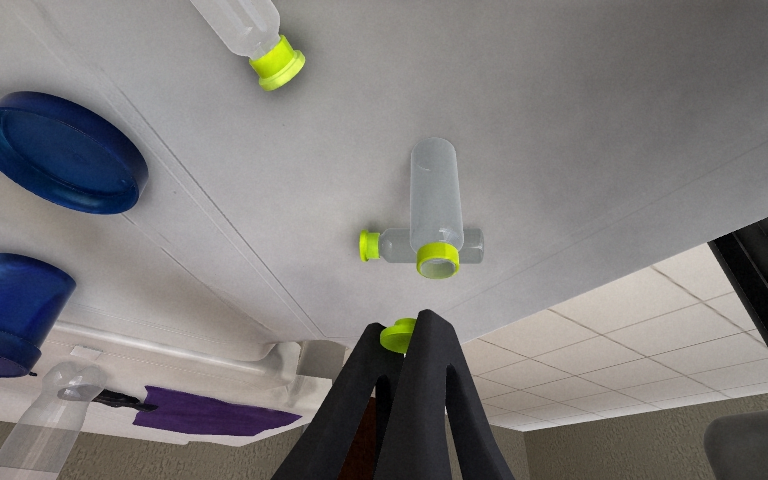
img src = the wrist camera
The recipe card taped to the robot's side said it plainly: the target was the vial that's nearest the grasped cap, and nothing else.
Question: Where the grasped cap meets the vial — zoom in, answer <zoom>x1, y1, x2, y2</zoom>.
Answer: <zoom>330, 190, 500, 360</zoom>
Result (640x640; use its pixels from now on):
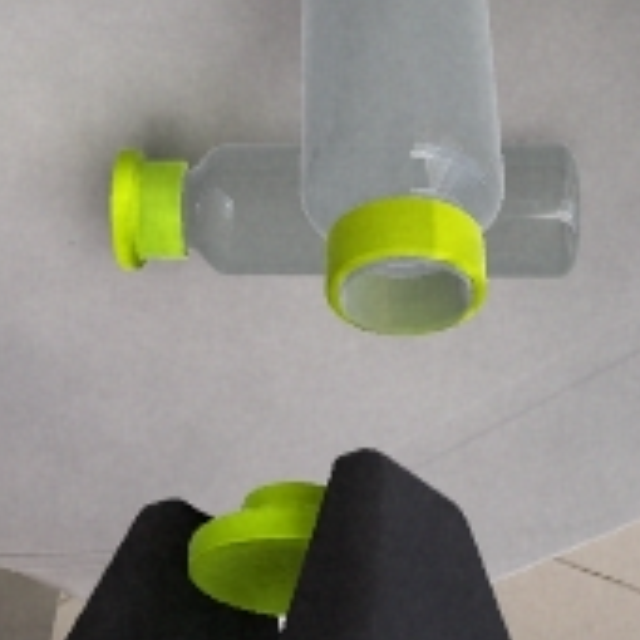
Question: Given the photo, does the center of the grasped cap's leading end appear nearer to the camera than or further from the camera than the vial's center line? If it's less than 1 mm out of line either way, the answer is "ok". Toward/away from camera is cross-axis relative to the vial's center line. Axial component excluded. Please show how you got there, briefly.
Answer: Leading end at (301, 504), vial at (405, 296)
Gap along the axis ≈ 18.9 mm
Pushed straight on, it lands at (304, 310)
Its miss has a component of 13.7 px further from the camera
Scale that way ≈ 6.02 px/mm
Offset = 13.7 / 6.02 = 2.3 mm
Answer: further
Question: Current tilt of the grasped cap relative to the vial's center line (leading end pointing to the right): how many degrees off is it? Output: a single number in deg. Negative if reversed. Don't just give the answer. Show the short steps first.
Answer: Leading end at (301, 504)
10 mm back along its center line: (297, 625)
If it were straight, that would be at (299, 624)
The difference has a component of 2.4 px to the left
At about 12.83 px/mm, that's 2.4 / 12.83 = 0.2 mm
Its rear end leans asin(0.2 / 10) = 1° that way, so its leading end points to the right
Answer: 1
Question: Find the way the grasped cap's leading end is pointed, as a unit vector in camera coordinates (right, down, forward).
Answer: [0.08, -0.81, 0.59]
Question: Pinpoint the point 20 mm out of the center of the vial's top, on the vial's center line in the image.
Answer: (412, 507)
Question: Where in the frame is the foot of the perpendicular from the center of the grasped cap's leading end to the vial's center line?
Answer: (412, 494)
